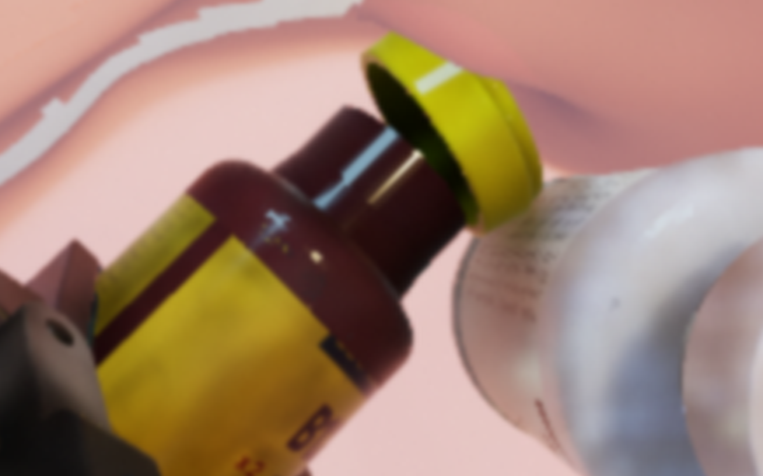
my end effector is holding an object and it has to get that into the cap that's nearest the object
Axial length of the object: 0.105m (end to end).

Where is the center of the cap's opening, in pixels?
[420, 145]

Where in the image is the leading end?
[400, 169]

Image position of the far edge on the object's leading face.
[384, 181]

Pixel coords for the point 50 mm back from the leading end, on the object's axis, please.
[202, 368]

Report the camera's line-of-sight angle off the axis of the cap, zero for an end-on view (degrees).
79 degrees

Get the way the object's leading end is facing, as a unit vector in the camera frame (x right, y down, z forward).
[0.71, -0.70, 0.13]

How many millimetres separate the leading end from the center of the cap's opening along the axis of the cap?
5.3 mm

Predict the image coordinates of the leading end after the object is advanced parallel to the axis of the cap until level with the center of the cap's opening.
[425, 153]

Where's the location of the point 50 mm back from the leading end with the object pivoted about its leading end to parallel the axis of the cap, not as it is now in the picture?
[168, 319]

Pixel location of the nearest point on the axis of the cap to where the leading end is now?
[395, 161]

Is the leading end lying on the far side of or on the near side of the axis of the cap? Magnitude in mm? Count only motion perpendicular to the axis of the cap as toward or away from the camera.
Hard to tell from this view: somewhere between 10.0 mm to the near side and 3.0 mm to the far side. I'd look again from closer, or from another side.

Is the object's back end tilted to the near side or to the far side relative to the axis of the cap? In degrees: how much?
near side, 6 degrees

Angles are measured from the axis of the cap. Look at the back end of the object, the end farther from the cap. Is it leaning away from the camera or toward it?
Toward it

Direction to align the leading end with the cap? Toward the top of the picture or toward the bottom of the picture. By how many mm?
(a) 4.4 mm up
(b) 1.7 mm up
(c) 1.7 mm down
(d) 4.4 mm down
b

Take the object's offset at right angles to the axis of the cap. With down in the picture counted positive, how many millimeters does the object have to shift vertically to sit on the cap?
-1.7 mm

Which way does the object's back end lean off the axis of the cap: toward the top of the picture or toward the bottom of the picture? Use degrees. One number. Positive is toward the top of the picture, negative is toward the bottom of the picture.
-12

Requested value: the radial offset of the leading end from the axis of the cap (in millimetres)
1.7 mm
